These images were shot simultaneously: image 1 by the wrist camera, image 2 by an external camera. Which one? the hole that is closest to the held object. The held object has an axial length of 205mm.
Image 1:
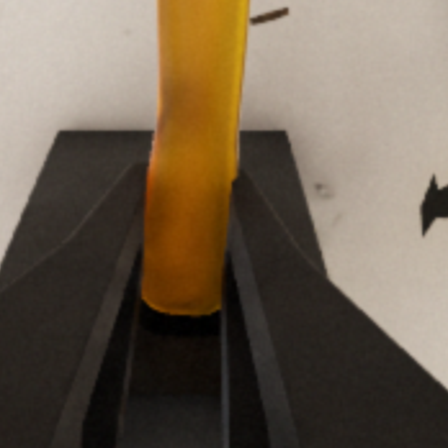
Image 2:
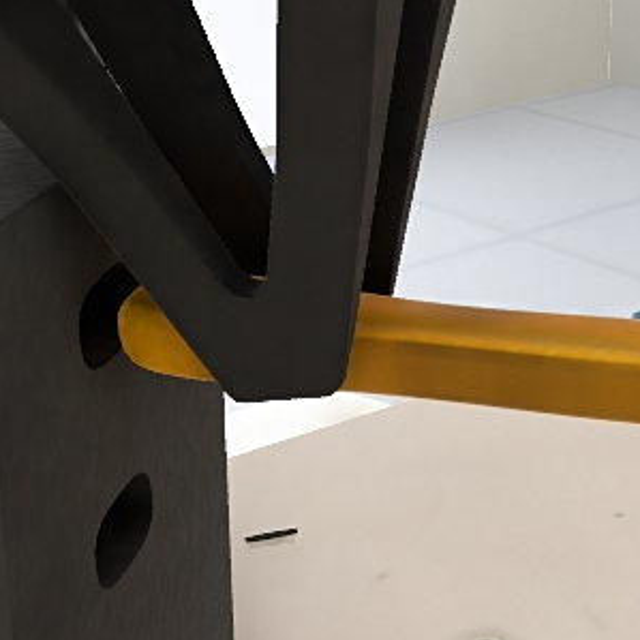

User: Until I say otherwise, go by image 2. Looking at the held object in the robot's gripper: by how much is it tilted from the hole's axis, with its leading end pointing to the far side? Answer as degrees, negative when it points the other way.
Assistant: 3
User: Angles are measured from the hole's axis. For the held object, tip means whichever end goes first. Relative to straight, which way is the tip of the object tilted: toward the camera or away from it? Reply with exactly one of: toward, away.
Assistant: away
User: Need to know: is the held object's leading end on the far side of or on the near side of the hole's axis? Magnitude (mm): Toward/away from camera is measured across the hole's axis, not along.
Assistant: Far side, 0.5 mm
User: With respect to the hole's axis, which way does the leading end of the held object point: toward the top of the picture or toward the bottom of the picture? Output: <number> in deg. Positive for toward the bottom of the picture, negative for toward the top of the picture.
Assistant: -1
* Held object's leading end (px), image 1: [183, 305]
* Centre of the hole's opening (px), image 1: [186, 316]
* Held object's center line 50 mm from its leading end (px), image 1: [198, 71]
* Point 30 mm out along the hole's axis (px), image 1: [184, 191]
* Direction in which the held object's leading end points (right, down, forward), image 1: [-0.06, 0.92, 0.40]
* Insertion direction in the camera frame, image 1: [0.00, 0.92, 0.39]
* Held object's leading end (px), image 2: [132, 314]
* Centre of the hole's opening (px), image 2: [111, 312]
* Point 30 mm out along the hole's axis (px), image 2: [334, 333]
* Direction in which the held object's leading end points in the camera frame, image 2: [-0.95, -0.07, 0.32]
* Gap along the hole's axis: 2.7 mm
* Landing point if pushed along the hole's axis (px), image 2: [113, 312]
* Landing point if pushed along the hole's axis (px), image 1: [183, 315]
